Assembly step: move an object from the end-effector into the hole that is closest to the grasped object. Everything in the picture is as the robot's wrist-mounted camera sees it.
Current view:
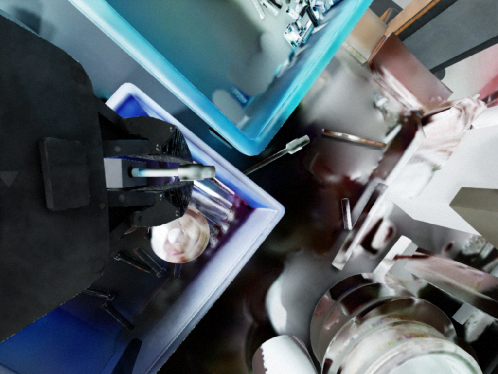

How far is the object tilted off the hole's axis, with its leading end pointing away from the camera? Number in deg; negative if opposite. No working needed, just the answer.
10.5
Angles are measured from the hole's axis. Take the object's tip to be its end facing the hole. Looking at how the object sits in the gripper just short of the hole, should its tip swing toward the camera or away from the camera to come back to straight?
Its tip should swing 10.5° toward the camera.
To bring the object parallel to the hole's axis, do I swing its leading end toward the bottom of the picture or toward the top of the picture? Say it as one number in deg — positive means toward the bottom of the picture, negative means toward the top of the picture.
-0.8
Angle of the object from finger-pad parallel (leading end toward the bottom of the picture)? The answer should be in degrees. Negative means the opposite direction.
-0.7
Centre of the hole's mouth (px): (130, 171)
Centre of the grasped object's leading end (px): (134, 172)
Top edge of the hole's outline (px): (130, 165)
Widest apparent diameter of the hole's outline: 12 px
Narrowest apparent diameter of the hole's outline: 6 px
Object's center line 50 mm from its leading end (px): (179, 172)
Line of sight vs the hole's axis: 64.4 deg
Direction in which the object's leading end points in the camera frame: [-1.00, 0.01, 0.06]
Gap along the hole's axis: 2.4 mm
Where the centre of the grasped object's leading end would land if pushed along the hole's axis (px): (132, 172)
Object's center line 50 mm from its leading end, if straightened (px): (182, 172)
